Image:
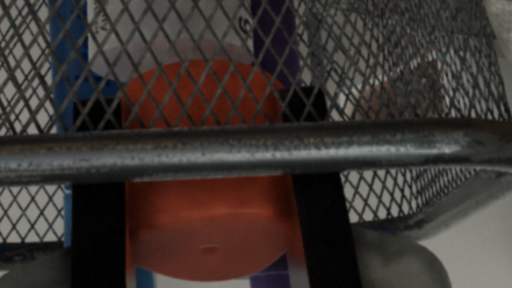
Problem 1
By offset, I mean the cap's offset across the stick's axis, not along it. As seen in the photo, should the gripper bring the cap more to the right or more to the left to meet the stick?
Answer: It should bring it more to the left.
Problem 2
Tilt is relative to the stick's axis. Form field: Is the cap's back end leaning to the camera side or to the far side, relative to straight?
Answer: The back end leans 17° to the camera side.
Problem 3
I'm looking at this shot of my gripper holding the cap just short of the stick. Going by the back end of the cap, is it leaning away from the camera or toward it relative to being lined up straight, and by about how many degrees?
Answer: Toward the camera, 17°
